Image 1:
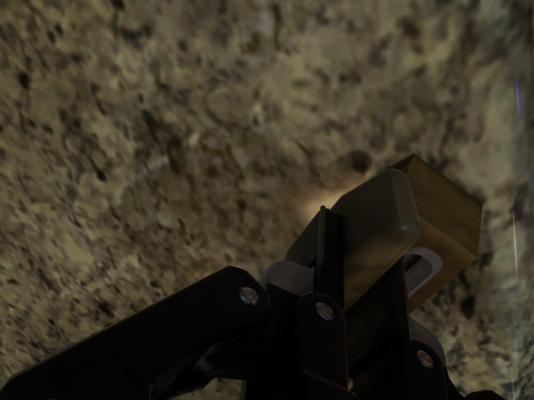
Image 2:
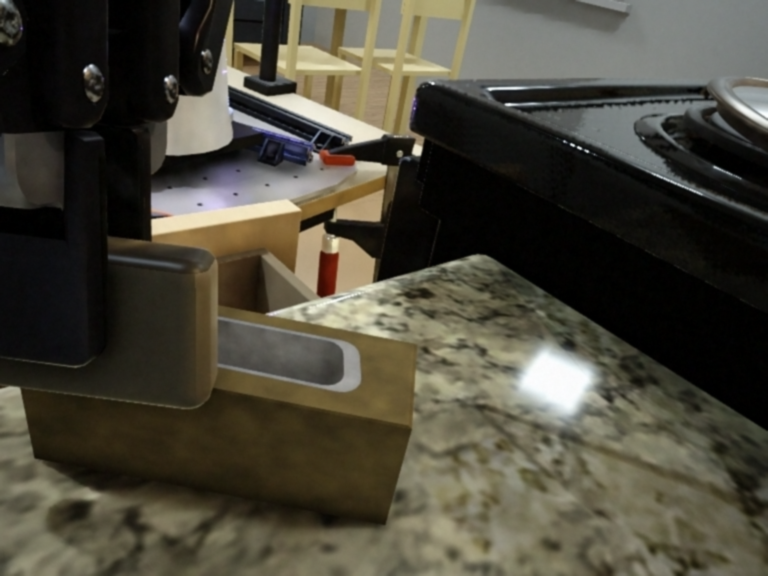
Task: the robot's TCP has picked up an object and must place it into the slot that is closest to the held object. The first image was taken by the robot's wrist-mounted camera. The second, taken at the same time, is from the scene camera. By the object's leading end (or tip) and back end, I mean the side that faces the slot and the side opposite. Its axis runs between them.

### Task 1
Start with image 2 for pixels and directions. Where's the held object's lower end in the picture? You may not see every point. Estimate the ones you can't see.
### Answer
[71, 380]
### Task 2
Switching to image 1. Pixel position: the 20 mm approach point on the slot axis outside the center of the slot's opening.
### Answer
[350, 343]
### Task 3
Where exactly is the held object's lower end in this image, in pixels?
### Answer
[338, 226]
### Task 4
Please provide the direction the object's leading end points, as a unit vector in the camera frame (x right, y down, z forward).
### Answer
[0.08, -0.57, 0.82]
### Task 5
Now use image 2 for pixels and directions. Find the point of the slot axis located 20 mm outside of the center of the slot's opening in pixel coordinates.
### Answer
[227, 266]
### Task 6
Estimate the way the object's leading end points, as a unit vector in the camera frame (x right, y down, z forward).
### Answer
[-0.10, 0.95, 0.29]
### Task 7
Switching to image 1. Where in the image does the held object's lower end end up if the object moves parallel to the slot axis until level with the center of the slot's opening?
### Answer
[341, 220]
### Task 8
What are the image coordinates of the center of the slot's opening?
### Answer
[364, 301]
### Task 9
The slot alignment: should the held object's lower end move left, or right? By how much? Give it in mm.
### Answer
right, 15.9 mm
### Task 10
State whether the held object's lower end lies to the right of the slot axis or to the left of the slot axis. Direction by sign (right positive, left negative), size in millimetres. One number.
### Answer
-15.9
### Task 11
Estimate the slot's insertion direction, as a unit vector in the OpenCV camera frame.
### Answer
[0.33, -0.50, 0.80]
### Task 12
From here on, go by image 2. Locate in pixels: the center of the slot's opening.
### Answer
[224, 342]
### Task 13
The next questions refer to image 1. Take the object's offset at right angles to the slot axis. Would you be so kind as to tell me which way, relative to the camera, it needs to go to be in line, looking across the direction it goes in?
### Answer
Away from the camera
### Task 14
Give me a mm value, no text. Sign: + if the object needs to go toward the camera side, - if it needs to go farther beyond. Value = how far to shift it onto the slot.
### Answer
-27.9
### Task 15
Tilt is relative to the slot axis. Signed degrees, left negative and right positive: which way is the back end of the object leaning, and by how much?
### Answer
+15.0°
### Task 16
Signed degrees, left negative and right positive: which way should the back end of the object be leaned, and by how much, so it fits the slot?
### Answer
-15.0°
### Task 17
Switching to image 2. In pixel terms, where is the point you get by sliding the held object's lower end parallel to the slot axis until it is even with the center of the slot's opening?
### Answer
[73, 395]
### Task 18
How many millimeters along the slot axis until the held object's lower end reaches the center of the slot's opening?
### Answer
3.6 mm
